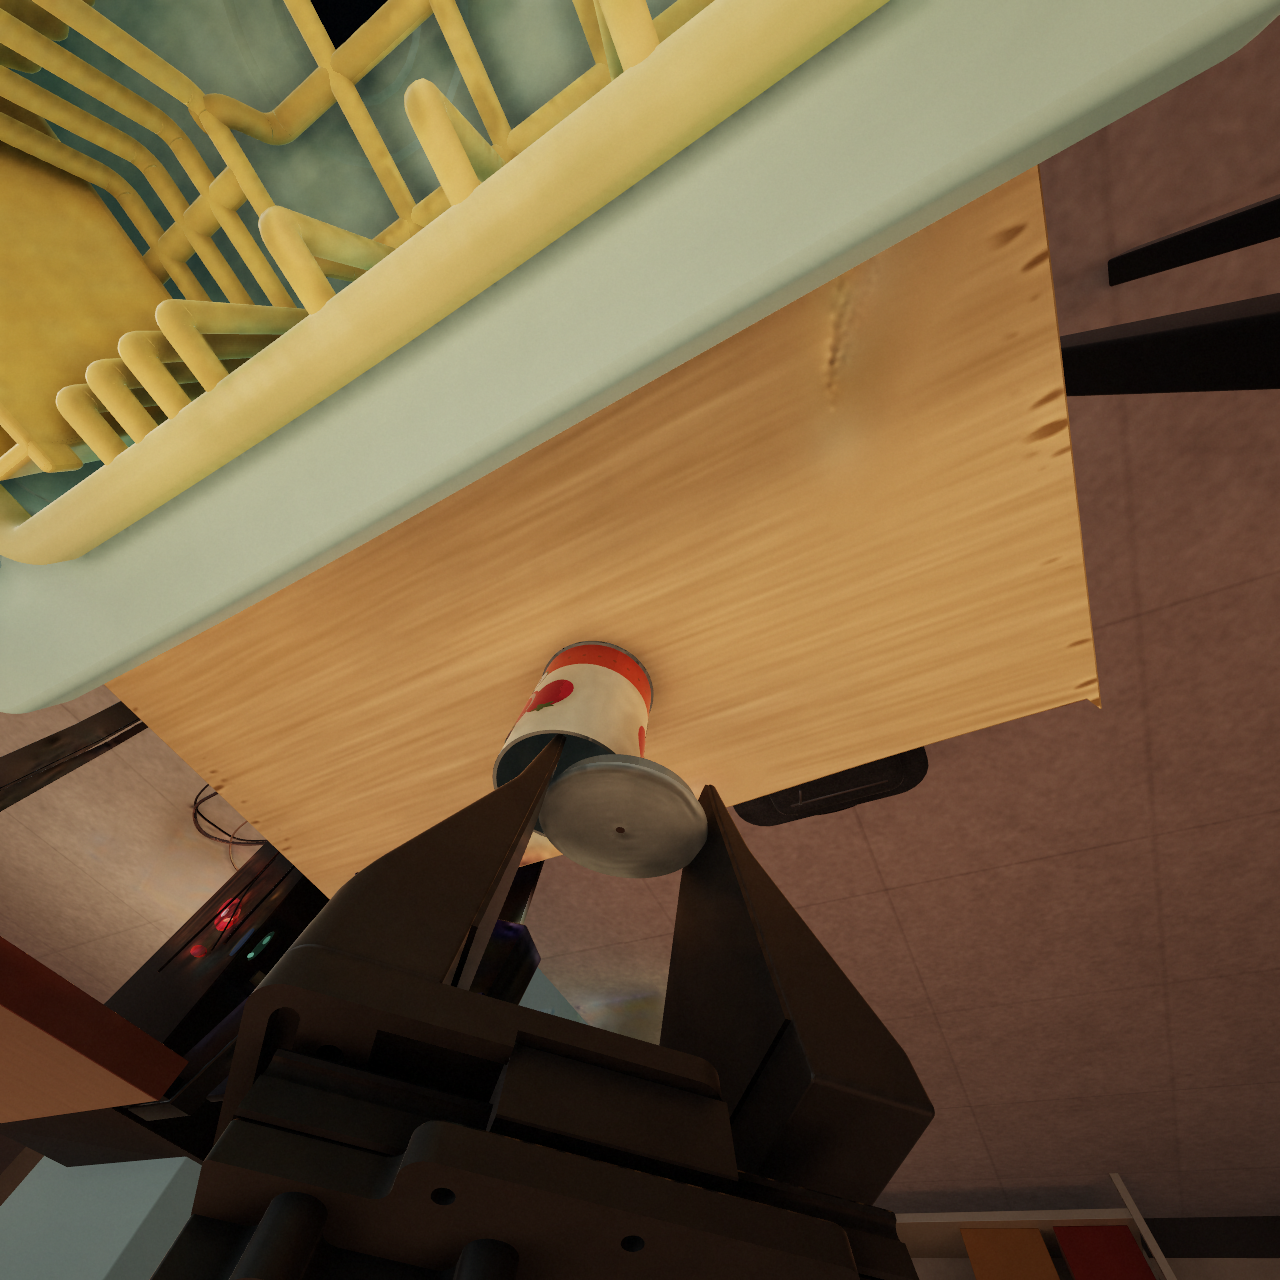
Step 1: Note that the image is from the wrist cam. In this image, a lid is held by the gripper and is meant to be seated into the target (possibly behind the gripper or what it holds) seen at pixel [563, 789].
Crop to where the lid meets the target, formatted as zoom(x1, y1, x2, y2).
zoom(360, 530, 860, 1030)
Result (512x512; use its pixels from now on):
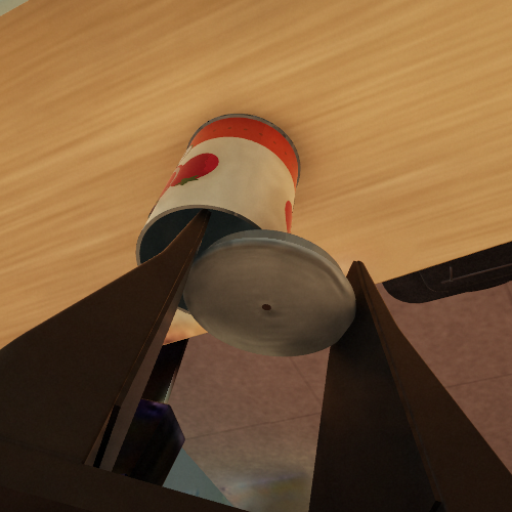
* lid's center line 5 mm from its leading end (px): (268, 298)
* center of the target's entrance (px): (208, 265)
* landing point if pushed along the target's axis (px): (274, 263)
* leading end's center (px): (271, 283)
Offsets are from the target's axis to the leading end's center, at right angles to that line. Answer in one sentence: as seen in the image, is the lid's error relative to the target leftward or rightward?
Its error is rightward.
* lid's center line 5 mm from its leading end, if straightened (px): (268, 297)
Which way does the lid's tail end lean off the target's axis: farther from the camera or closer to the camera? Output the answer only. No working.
farther
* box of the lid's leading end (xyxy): [198, 228, 346, 330]
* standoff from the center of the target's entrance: 7.7 mm
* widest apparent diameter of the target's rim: 142 px
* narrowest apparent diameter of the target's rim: 105 px
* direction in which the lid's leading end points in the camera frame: [0.12, -0.52, 0.84]
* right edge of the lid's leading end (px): (343, 301)
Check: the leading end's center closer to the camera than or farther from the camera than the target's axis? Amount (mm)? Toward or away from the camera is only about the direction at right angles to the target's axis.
closer, 7.2 mm
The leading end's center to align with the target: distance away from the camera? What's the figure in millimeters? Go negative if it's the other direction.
+7.2
